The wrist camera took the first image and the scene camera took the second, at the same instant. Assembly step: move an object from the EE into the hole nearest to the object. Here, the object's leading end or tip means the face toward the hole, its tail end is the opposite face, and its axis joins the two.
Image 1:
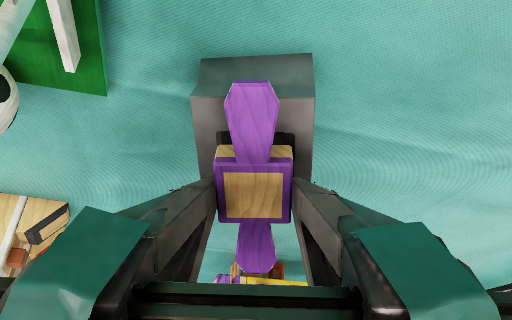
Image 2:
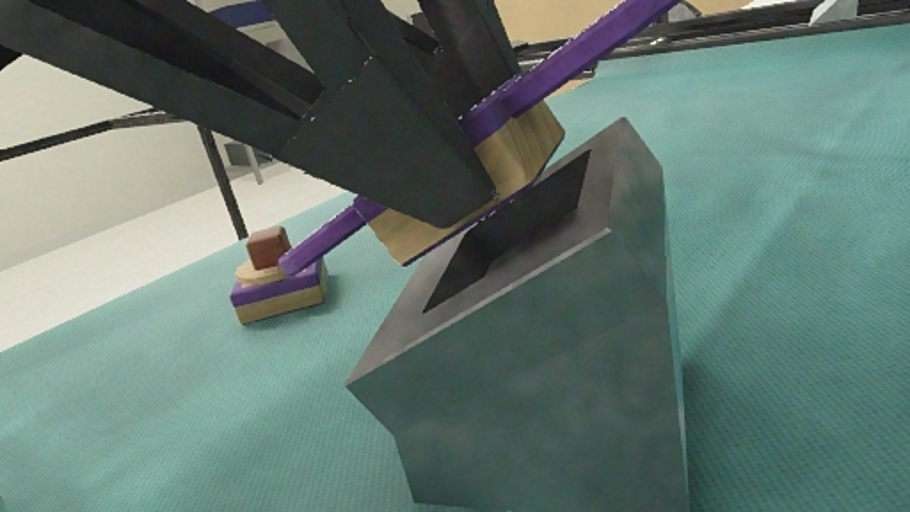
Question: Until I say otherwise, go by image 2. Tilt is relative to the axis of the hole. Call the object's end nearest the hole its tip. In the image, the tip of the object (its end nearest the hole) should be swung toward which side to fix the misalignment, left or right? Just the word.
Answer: right
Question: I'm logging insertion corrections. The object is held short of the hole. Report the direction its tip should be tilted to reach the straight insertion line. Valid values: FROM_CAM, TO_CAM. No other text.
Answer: FROM_CAM
